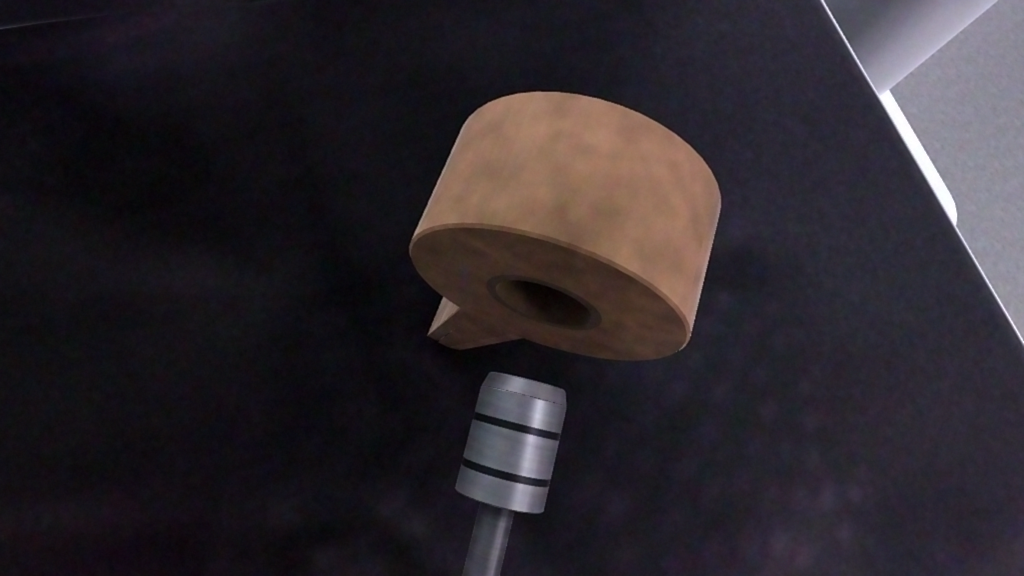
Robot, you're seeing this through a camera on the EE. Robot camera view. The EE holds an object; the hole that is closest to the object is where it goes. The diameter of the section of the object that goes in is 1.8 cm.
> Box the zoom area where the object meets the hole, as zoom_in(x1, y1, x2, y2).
zoom_in(310, 126, 760, 576)
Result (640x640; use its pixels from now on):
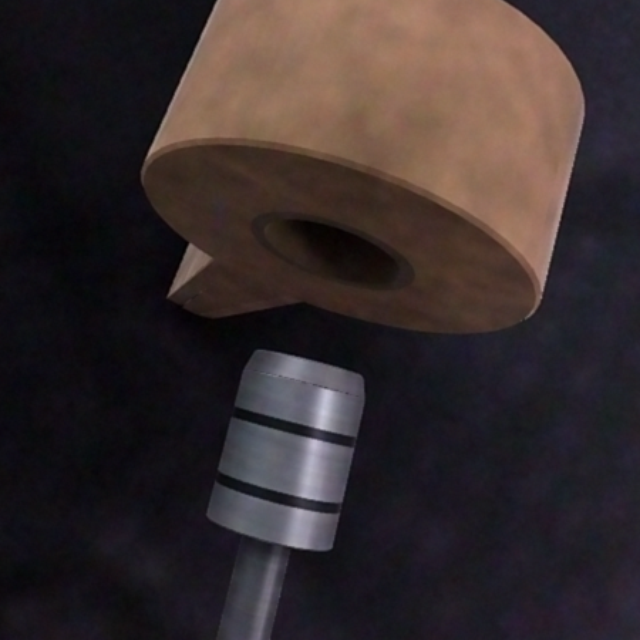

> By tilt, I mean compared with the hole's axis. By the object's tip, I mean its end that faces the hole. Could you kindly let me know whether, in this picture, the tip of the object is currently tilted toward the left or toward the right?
The tip is tilted toward the left.

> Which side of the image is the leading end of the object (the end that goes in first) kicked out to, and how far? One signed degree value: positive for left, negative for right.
5°

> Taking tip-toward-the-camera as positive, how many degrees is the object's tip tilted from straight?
9 degrees

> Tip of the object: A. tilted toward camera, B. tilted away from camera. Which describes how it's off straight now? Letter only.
A

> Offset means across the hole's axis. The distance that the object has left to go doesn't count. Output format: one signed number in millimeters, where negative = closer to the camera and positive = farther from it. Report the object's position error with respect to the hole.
5.1

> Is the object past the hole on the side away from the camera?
Yes
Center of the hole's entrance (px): (331, 253)
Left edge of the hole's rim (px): (264, 230)
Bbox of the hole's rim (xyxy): [264, 219, 400, 284]
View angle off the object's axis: 87°
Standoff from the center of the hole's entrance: 15.3 mm
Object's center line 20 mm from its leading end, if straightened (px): (263, 500)
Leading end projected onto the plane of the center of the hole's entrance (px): (340, 268)
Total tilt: 10°
